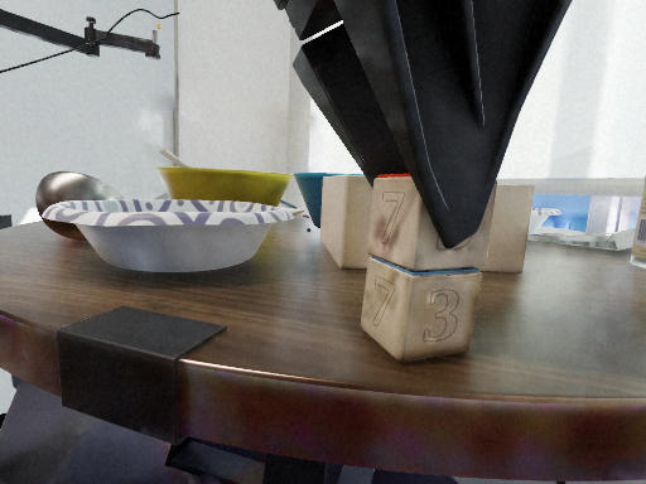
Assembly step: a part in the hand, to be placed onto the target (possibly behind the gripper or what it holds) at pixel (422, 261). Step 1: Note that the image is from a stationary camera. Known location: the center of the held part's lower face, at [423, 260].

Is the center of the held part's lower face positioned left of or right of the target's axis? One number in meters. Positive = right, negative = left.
0.0003

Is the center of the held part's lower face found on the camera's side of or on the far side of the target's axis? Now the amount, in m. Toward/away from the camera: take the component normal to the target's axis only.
Unclear from this view: probably between 0.0040 m to the camera's side and 0.0070 m to the far side. A closer look or another angle would help.

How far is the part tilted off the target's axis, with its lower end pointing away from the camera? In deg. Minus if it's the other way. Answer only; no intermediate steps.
0

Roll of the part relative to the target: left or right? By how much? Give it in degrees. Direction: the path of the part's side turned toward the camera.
1° right

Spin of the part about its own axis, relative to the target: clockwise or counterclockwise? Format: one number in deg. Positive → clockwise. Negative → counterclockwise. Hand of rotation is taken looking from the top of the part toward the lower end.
-1

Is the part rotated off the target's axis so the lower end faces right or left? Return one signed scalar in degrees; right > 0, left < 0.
1

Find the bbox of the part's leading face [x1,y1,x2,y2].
[366, 251, 488, 271]

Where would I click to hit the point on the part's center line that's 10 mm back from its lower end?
[425, 232]

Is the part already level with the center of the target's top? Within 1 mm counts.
Yes

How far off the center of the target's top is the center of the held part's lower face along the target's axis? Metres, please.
0.0006 m

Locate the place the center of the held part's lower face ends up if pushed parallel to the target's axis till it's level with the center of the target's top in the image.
[423, 261]
